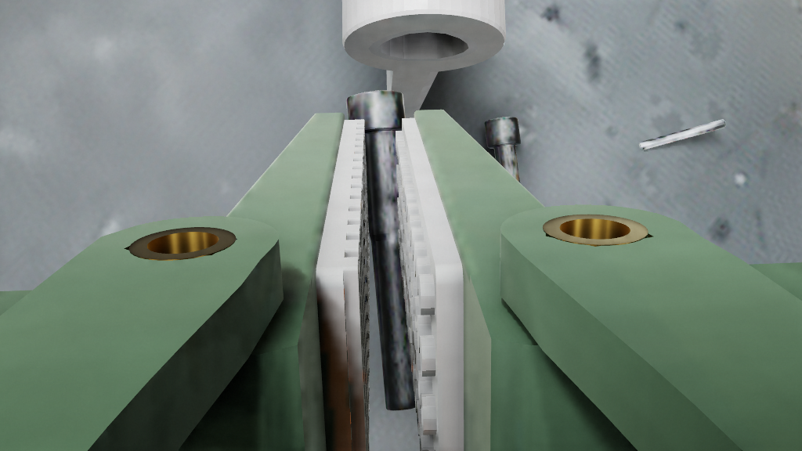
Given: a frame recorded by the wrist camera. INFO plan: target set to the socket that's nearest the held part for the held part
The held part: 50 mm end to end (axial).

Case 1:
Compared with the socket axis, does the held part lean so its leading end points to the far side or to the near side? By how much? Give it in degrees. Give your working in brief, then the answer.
If it were straight, the held part would be seen about 73° from end-on
It's seen about 77° from end-on
Its back end leans 77 - 73 = 4° to the far side, so its leading end points to the near side
Final answer: Near side, 4°

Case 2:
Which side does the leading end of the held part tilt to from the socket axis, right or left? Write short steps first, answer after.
Leading end at [374, 94]
50 mm back along its center line: [404, 407]
If it were straight, that would be at [379, 412]
The difference has a component of 25.0 px right
At about 6.48 px/mm, that's 25.0 / 6.48 = 3.9 mm
Its back end leans asin(3.9 / 50) = 4° that way, so its leading end points left
Final answer: Left

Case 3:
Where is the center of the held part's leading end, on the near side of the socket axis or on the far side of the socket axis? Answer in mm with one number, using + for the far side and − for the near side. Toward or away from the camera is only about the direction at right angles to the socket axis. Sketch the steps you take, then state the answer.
Leading end at [374, 94], socket at [424, 46]
Gap along the axis ≈ 7.9 mm
Pushed straight in, it lands at [373, 46]
Its miss has a component of 0.2 px to the near side
Scale that way ≈ 2.24 px/mm
Offset = 0.2 / 2.24 = 0.1 mm
Final answer: -0.1

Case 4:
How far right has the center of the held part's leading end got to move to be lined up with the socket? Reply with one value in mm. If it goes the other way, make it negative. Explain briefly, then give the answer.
Leading end at [374, 94], socket at [424, 46]
Gap along the axis ≈ 7.9 mm
Pushed straight in, it lands at [373, 46]
Its miss has a component of 50.2 px left
Scale that way ≈ 6.17 px/mm
Offset = 50.2 / 6.17 = 8.1 mm
Final answer: +8.1
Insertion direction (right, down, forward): [-0.02, -0.99, 0.14]
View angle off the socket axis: 69°
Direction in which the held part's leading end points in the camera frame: [-0.10, -0.99, 0.06]
